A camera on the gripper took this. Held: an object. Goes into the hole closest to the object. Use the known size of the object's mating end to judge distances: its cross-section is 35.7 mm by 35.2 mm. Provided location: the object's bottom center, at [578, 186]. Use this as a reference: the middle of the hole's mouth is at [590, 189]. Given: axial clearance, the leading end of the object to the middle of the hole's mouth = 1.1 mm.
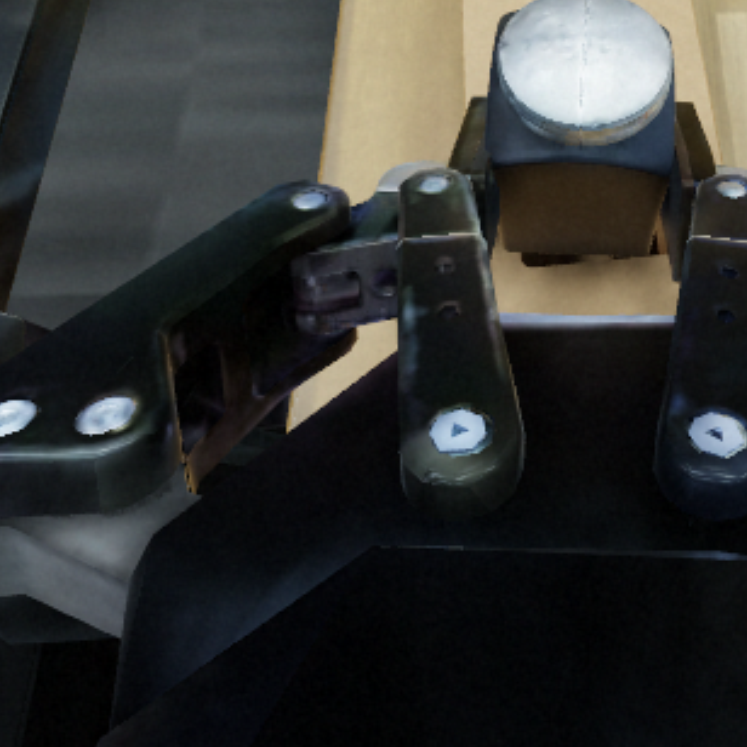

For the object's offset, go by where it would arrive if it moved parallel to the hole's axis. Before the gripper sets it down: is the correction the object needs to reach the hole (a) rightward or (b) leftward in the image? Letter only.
a
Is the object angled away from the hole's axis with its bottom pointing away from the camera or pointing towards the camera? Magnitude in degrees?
Towards, 1 degree
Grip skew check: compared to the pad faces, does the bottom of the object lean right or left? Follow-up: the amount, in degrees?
0 degrees
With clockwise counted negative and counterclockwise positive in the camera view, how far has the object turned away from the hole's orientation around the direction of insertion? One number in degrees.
-8°
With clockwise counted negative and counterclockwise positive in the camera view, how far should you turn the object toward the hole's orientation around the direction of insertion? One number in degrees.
+8°
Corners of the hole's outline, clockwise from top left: [512, 129], [653, 118], [673, 253], [521, 268]
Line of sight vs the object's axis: 21 degrees
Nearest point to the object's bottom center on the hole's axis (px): [590, 188]
